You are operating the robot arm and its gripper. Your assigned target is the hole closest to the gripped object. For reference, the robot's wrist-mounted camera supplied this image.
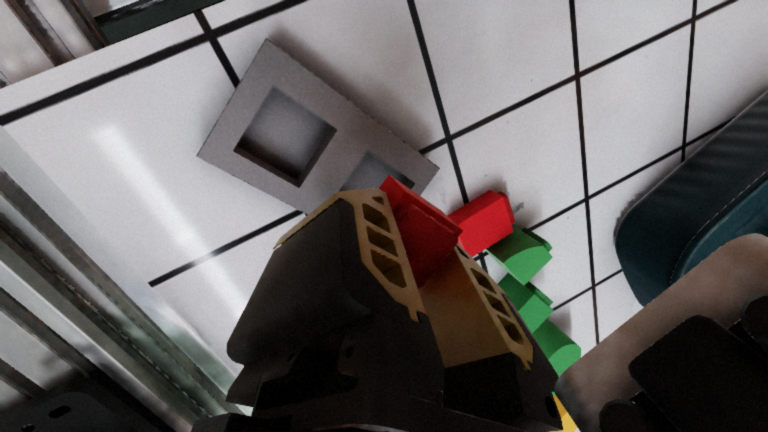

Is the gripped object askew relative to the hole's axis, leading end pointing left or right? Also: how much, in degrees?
Right, 1°
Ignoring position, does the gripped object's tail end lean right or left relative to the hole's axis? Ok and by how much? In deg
Left, 1°
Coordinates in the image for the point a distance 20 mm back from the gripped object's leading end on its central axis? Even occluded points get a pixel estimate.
(411, 246)
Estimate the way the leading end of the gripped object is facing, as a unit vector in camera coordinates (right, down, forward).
[-0.30, -0.41, 0.86]
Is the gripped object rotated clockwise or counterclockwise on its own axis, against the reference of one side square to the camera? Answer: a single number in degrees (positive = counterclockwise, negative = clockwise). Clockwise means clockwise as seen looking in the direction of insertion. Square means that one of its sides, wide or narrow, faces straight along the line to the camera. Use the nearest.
19
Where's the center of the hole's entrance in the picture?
(373, 193)
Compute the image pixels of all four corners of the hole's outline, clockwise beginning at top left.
(366, 149), (415, 183), (379, 233), (329, 205)
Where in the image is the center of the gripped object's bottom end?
(394, 223)
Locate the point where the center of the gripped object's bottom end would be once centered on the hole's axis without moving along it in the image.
(409, 235)
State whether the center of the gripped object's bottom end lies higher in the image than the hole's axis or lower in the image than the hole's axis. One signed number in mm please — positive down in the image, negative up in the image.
-6.9
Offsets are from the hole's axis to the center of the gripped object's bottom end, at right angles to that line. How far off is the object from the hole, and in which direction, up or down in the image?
6.9 mm up
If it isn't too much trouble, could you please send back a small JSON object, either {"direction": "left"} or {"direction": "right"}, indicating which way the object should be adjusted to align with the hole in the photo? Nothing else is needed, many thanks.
{"direction": "right"}
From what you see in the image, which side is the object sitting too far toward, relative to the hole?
The left
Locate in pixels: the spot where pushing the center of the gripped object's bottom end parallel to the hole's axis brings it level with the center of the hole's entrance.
(361, 183)
